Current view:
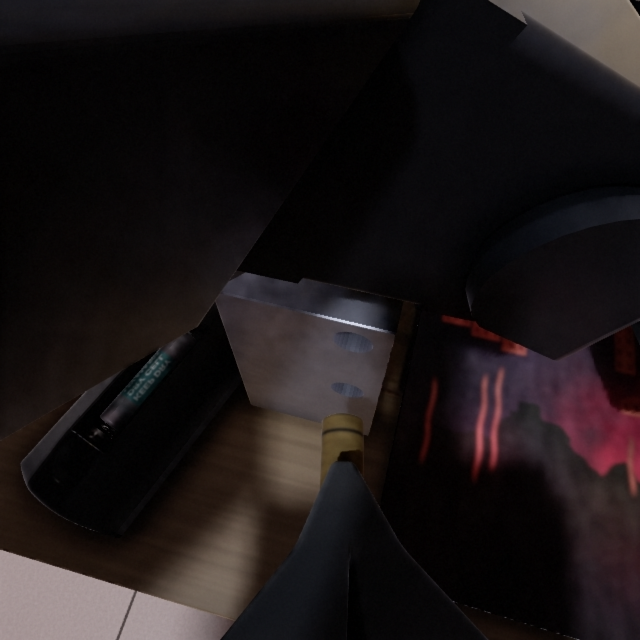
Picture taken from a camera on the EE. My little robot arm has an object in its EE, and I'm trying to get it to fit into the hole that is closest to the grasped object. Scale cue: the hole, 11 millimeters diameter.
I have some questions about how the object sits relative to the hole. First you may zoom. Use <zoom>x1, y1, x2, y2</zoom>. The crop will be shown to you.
<zoom>260, 310, 440, 490</zoom>
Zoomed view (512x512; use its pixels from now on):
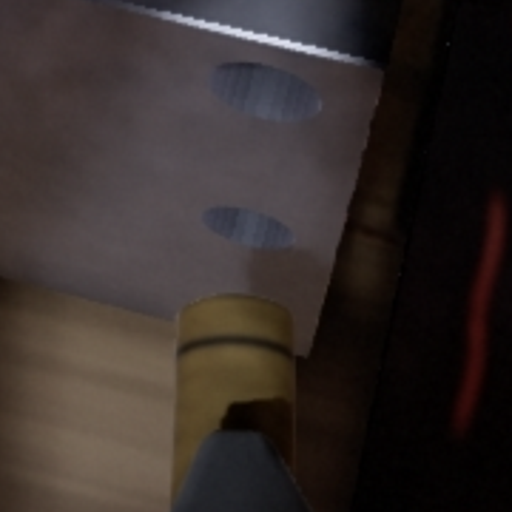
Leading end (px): (235, 302)
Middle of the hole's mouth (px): (263, 92)
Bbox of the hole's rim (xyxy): [206, 62, 321, 121]
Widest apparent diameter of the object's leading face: 114 px
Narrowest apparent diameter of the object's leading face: 45 px
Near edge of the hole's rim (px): (270, 65)
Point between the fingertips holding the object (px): (235, 495)
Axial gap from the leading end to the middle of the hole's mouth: 20.0 mm
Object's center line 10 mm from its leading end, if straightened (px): (206, 412)

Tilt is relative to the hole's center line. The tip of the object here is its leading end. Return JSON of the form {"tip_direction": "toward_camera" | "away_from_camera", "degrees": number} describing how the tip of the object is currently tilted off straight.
{"tip_direction": "away_from_camera", "degrees": 5}

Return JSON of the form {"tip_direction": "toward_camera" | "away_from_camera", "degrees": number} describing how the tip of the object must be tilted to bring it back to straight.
{"tip_direction": "toward_camera", "degrees": 5}

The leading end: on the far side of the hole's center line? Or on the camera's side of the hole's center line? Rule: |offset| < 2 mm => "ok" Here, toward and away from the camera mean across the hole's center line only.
ok

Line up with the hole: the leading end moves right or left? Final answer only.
Left

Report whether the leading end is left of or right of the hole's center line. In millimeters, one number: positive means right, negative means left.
2.3

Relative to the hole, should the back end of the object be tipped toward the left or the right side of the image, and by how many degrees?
Toward the left side, 13 degrees
